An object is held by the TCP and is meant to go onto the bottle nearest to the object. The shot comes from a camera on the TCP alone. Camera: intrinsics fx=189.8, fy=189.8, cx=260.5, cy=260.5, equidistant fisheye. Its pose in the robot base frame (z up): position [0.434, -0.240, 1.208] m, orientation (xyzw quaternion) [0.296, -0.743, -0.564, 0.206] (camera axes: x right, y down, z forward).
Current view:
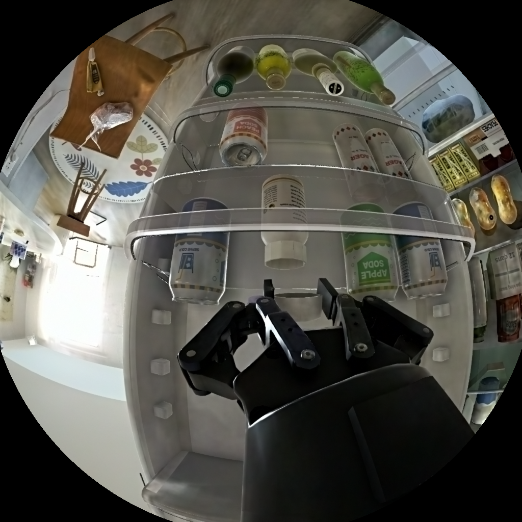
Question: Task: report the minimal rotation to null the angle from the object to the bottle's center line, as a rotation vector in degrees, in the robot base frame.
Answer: [8, 9, 0]
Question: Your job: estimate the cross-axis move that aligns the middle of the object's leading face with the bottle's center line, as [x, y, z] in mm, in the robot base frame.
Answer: [5.3, 8.0, 0.0]
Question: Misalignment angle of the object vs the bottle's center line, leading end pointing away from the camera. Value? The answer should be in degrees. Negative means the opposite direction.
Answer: -12
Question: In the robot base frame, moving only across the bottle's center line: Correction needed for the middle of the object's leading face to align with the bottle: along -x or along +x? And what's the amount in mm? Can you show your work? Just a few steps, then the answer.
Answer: Move right ≈ -9.5 mm, along [-0.63, -0.78, 0.00]
Move farther from the camera ≈ 0.9 mm, along [-0.78, 0.63, 0.00]
x: -9.5 × -0.63 + 0.9 × -0.78 = 5.3 mm
Answer: +x, 5.3 mm
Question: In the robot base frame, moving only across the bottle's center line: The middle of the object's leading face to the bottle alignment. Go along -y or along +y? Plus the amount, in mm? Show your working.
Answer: Move right ≈ -9.5 mm, along [-0.63, -0.78, 0.00]
Move farther from the camera ≈ 0.9 mm, along [-0.78, 0.63, 0.00]
y: -9.5 × -0.78 + 0.9 × 0.63 = 8.0 mm
Answer: +y, 8.0 mm
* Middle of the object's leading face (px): [296, 295]
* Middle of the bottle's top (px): [285, 264]
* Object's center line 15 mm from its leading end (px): [296, 312]
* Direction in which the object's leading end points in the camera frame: [0.00, -1.00, 0.08]
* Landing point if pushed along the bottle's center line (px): [296, 264]
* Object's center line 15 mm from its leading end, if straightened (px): [296, 312]
